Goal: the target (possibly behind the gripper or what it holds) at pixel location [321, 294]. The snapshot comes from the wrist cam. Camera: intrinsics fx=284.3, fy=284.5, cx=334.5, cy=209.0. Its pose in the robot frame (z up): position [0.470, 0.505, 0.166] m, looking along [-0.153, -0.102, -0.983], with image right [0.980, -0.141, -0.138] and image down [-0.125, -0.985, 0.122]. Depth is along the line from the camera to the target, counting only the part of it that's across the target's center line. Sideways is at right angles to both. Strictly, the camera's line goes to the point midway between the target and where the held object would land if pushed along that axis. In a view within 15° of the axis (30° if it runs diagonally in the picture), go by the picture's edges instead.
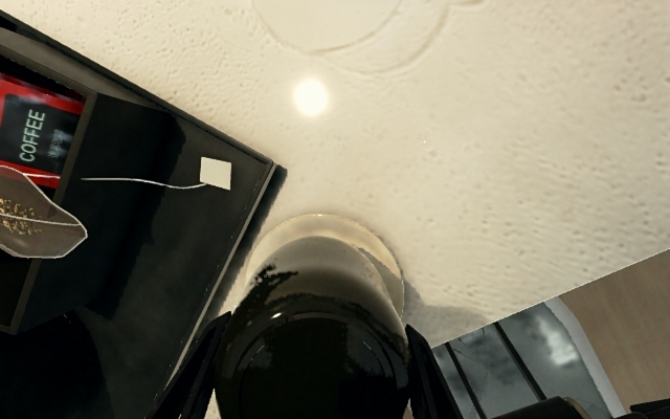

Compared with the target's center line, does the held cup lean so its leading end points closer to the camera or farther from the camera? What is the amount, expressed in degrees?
farther, 9°

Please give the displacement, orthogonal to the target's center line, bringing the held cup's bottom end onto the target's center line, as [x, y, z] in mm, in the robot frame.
[0.3, -1.3, 0.0]

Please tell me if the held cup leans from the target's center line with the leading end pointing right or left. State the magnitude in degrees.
left, 8°

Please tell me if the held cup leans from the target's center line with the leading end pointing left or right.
left

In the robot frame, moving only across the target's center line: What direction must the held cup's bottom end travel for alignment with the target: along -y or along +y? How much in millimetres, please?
-y, 1.3 mm

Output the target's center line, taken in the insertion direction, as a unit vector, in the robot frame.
[0.00, 0.00, -1.00]

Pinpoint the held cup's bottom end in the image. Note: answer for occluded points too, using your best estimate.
(316, 301)

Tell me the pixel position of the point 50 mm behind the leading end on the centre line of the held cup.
(315, 337)

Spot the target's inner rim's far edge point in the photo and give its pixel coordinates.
(293, 356)

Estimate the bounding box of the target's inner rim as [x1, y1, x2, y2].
[249, 219, 398, 364]

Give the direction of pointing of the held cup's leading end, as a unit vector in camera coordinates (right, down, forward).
[-0.06, -0.03, 1.00]

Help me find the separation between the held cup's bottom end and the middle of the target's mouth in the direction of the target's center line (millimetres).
14.3 mm

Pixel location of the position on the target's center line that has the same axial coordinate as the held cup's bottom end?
(317, 303)

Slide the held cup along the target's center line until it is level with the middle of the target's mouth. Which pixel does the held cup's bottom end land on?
(320, 292)
